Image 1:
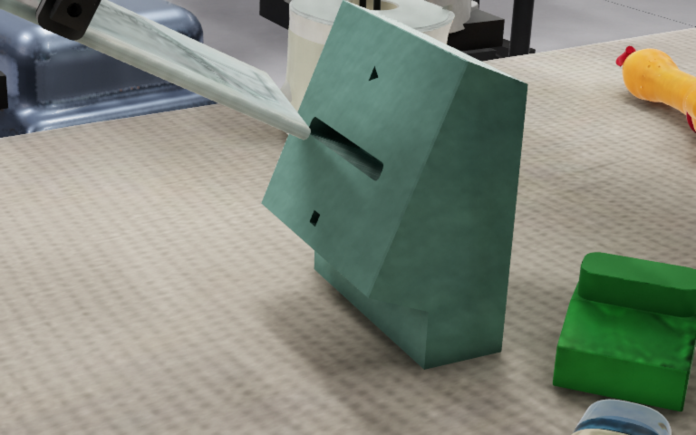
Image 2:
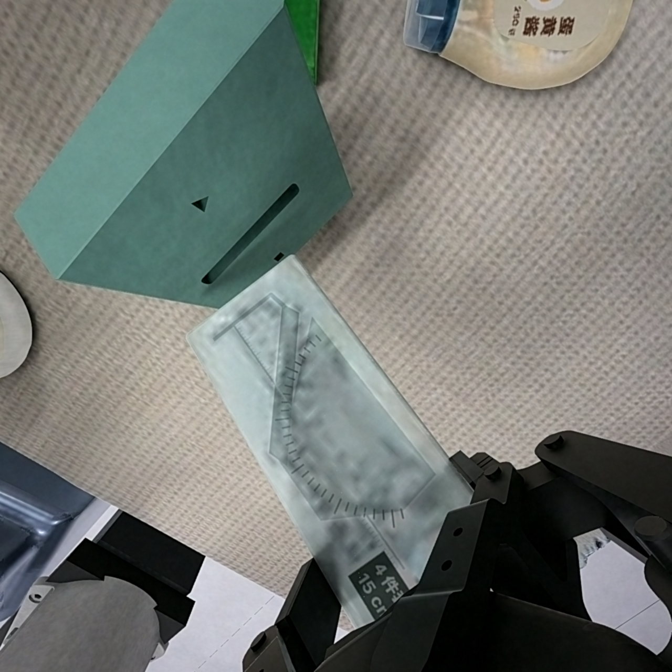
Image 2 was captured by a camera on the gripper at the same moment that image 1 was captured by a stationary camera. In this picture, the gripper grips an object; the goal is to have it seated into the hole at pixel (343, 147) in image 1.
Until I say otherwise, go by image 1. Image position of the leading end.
(287, 106)
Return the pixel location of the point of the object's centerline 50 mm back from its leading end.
(207, 70)
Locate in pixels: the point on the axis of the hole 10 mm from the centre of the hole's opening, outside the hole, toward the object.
(328, 142)
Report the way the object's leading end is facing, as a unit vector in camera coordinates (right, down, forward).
[0.79, 0.32, 0.52]
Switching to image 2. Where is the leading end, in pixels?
(239, 295)
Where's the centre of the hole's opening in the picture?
(249, 236)
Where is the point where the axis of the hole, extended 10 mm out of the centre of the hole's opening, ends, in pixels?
(259, 248)
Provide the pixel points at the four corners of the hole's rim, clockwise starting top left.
(294, 181), (300, 190), (210, 285), (199, 281)
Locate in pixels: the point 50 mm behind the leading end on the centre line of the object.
(285, 365)
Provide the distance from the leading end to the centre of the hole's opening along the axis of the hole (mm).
27 mm
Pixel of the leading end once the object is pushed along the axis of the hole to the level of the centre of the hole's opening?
(213, 262)
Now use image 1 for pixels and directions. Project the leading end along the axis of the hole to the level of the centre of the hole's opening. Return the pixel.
(328, 119)
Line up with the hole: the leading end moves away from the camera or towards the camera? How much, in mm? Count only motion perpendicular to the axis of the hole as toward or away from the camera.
towards, 23 mm
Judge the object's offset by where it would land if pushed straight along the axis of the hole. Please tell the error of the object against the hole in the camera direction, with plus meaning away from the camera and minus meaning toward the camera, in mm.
+23 mm
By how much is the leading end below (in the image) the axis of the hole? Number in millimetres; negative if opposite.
-12
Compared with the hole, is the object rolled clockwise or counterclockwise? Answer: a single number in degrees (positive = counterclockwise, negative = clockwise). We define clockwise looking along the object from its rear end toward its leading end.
-8
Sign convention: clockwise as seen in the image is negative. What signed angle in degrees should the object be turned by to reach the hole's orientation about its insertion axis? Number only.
8
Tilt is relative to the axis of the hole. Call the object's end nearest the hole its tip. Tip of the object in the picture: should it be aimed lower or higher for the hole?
higher
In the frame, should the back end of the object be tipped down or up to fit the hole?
down
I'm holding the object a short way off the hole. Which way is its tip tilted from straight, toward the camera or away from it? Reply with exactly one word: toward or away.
toward
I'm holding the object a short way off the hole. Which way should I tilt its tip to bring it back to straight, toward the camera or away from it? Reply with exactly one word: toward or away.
away
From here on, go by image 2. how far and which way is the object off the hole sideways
26 mm left
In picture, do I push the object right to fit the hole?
Yes
